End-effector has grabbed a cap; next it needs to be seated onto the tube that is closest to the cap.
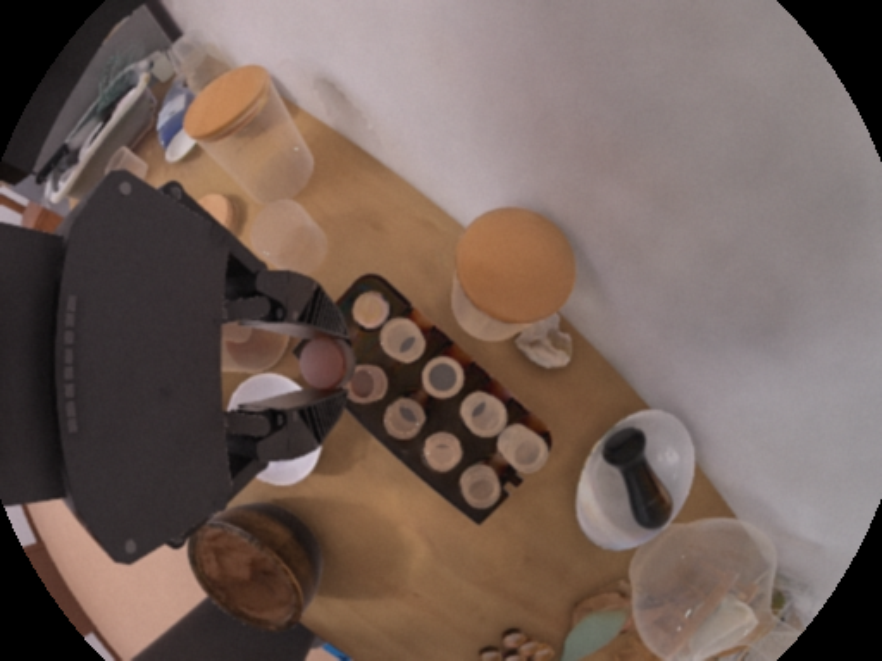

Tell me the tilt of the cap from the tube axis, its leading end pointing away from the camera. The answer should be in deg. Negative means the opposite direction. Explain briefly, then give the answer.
If it were straight, the cap would be seen about 19° from end-on
It's seen about 24° from end-on
Its back end leans 24 - 19 = 5° farther from the camera, so its leading end points closer to the camera
=> -5

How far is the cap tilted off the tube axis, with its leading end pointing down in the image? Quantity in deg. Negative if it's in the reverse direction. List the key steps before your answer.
Leading end at [332, 362]
10 mm back along its center line: [325, 363]
If it were straight, that would be at [326, 362]
The difference has a component of 1.4 px down in the image
At about 1.77 px/mm, that's 1.4 / 1.77 = 0.8 mm
Its back end leans asin(0.8 / 10) = 5° that way, so its leading end points up in the image
=> -5

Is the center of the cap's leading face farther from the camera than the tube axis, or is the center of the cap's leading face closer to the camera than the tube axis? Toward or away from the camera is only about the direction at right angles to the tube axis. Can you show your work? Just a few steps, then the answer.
Leading end at [332, 362], tube at [359, 384]
Gap along the axis ≈ 38.2 mm
Pushed straight on, it lands at [350, 365]
Its miss has a component of 10.0 px farther from the camera
Scale that way ≈ 1.36 px/mm
Offset = 10.0 / 1.36 = 7.4 mm
=> Farther

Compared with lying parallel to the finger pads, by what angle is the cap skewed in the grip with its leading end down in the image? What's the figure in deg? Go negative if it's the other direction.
-1

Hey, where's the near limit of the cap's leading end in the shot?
[356, 363]

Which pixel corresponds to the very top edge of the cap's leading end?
[332, 336]

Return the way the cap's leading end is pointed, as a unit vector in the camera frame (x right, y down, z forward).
[0.08, 0.06, 0.99]
